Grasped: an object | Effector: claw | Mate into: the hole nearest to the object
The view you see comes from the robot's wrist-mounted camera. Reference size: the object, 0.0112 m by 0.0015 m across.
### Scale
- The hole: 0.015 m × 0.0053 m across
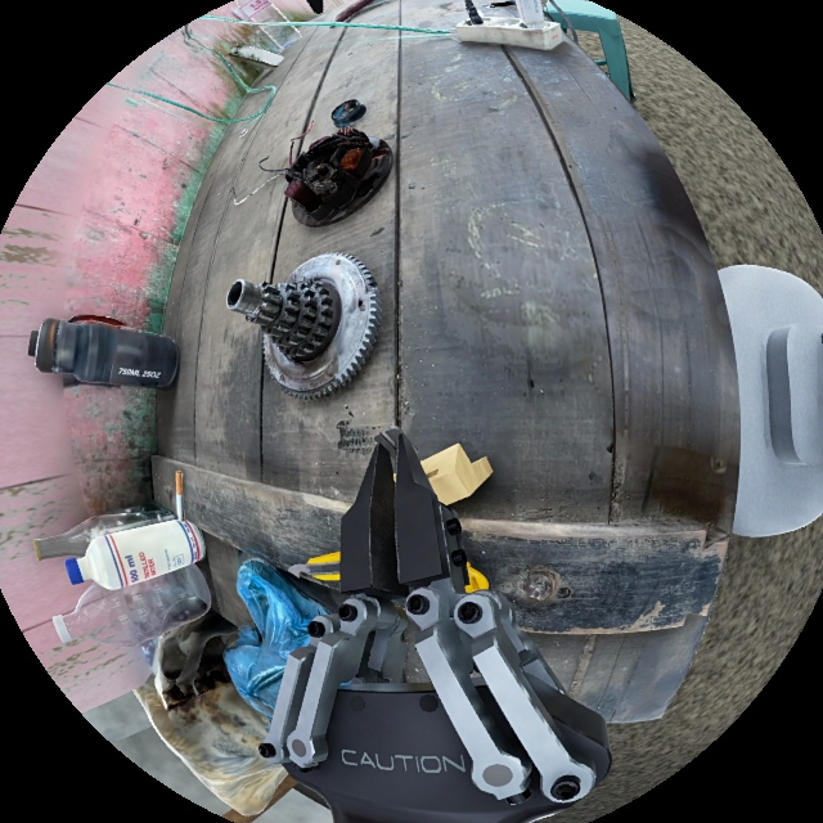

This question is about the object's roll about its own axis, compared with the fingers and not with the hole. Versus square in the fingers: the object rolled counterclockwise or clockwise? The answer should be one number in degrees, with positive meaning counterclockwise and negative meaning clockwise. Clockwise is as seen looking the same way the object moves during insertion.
-1

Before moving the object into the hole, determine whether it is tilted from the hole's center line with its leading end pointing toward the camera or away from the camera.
Away

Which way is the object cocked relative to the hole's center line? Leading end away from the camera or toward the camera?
Away

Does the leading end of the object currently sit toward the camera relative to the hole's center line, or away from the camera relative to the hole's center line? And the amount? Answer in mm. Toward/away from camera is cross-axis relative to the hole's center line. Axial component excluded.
0 mm

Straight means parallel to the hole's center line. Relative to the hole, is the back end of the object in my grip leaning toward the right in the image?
No

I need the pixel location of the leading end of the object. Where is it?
(408, 457)

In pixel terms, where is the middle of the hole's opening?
(423, 478)

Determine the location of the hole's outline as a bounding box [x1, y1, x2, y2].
[407, 468, 438, 487]

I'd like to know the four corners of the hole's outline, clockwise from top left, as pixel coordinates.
(410, 481), (438, 468), (437, 474), (407, 487)

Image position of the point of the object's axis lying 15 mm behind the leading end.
(389, 436)

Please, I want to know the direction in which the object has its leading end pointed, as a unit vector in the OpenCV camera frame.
[0.51, 0.62, 0.59]

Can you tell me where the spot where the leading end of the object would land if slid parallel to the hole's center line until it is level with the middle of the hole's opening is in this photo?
(422, 477)

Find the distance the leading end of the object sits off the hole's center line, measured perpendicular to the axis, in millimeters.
0 mm
